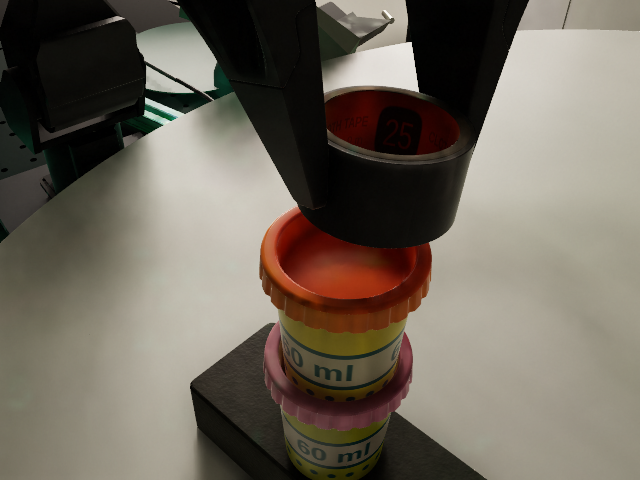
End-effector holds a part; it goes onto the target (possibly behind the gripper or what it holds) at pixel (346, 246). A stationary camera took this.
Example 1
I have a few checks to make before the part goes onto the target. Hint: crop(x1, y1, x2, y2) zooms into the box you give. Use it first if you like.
crop(160, 60, 550, 450)
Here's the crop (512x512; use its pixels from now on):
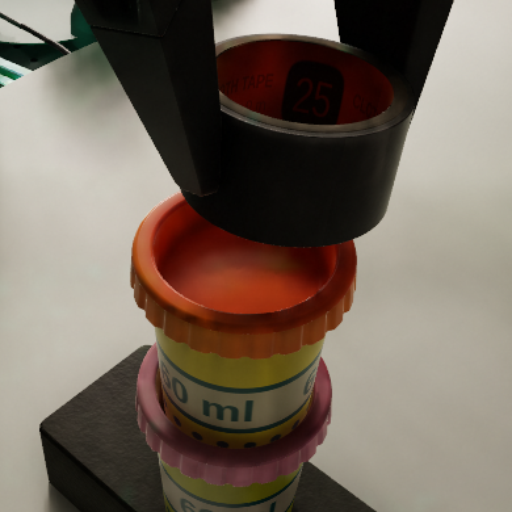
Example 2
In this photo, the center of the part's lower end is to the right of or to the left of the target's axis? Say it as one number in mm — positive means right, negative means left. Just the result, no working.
7
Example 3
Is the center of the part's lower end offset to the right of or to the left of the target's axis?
Right
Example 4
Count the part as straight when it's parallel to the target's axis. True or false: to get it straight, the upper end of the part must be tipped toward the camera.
True
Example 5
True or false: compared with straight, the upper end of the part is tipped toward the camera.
False
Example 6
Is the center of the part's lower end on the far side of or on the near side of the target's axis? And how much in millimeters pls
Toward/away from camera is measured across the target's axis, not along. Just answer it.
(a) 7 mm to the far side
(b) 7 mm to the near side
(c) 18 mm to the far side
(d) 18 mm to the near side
a
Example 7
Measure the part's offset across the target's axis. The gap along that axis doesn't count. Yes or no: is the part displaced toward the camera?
No
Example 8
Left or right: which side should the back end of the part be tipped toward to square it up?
Left
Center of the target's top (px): (244, 245)
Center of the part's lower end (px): (282, 185)
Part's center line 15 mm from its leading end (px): (293, 124)
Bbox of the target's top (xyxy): [131, 176, 356, 327]
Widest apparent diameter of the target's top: 225 px
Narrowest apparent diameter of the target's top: 151 px
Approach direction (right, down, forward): [-0.02, 0.75, 0.66]
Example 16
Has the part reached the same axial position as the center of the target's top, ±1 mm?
No
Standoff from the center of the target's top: 12 mm
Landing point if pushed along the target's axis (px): (279, 226)
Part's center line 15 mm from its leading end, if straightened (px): (287, 128)
